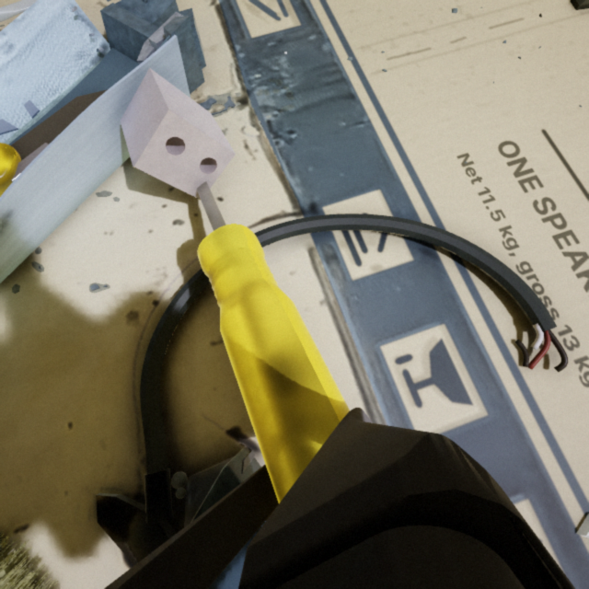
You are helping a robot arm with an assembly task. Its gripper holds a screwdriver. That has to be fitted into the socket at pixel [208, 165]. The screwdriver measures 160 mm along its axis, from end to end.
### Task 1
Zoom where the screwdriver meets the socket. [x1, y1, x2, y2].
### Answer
[130, 140, 230, 240]
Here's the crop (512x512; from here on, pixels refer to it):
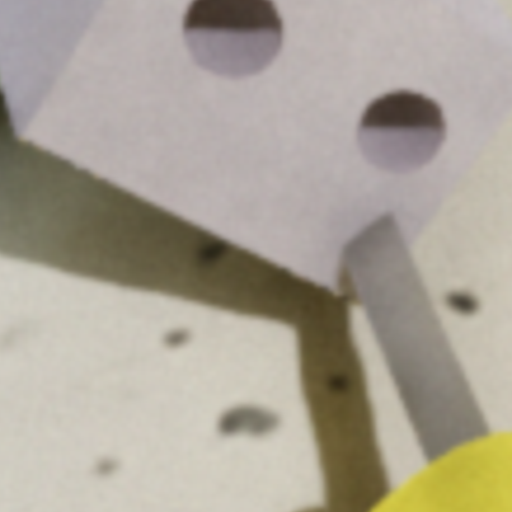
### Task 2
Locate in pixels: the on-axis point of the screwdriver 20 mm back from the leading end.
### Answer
(418, 354)
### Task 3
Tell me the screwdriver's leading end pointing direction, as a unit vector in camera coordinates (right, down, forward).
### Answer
[-0.39, -0.74, 0.55]
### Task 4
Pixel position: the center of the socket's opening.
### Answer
(401, 132)
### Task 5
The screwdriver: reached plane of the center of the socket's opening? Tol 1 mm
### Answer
Yes
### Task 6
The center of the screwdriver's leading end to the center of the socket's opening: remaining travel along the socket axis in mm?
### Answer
0.3 mm
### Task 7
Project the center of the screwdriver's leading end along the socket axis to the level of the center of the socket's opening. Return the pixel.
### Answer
(365, 229)
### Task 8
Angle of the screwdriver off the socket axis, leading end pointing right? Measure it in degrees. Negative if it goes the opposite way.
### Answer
1
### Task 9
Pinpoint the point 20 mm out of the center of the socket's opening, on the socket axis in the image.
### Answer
(463, 253)
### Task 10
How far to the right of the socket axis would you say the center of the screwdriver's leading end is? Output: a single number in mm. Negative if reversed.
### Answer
-7.2
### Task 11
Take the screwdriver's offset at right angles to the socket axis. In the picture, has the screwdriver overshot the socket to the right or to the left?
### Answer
It has overshot to the left.
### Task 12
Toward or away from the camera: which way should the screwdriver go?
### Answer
Toward the camera
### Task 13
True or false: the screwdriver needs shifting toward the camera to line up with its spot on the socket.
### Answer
True
